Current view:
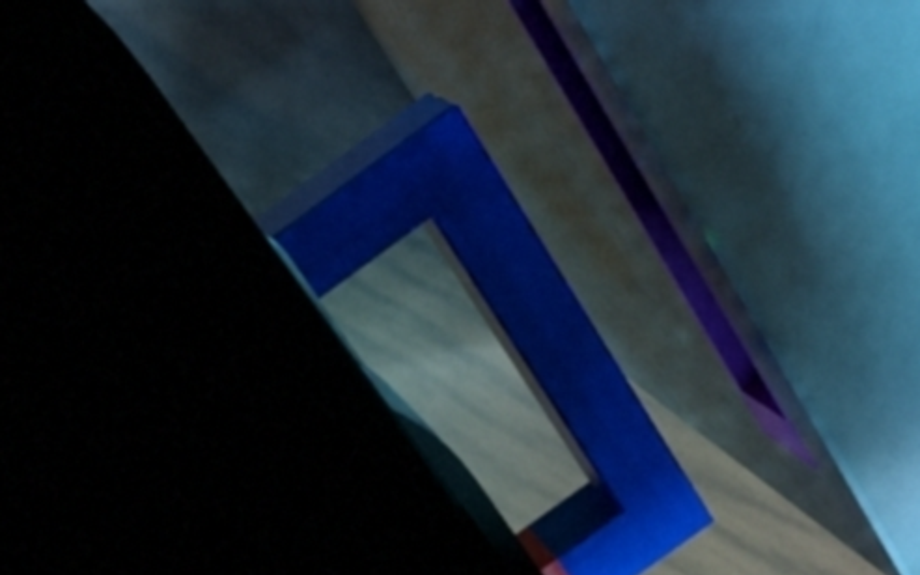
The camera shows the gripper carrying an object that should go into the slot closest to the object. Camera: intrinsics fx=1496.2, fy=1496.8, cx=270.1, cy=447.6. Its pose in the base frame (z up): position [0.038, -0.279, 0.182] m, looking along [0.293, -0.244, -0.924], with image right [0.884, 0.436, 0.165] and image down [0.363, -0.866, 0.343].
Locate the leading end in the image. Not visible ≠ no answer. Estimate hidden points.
[578, 315]

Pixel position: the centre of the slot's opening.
[639, 195]

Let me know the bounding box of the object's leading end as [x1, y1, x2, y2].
[428, 90, 715, 521]

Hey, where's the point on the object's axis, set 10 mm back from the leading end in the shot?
[475, 389]

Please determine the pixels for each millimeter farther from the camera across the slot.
3.0

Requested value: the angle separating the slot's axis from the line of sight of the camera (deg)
77°

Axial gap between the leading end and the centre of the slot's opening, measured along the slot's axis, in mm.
8.6 mm

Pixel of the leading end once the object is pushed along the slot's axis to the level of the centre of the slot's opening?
[668, 250]

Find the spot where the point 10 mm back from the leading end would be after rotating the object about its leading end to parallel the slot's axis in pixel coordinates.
[474, 388]

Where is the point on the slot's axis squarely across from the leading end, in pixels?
[546, 261]

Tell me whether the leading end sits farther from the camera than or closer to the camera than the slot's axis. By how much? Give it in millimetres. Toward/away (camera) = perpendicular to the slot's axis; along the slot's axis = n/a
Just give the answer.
farther, 3.1 mm

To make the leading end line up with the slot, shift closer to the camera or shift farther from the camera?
closer

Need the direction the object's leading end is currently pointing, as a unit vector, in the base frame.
[0.49, 0.87, -0.02]

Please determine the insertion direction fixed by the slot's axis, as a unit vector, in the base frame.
[0.48, 0.88, 0.00]

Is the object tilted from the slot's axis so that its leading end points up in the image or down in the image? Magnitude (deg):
0°

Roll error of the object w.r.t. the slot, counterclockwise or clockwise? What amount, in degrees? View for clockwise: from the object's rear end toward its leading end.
clockwise, 2°

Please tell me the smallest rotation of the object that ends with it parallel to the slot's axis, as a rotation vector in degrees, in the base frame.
[1, -1, 0]

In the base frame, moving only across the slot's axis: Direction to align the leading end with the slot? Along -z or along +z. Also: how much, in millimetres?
+z, 0.9 mm

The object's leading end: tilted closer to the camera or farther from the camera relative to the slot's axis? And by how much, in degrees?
farther, 1°

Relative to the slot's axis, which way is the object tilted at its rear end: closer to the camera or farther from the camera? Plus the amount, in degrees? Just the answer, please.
closer, 1°
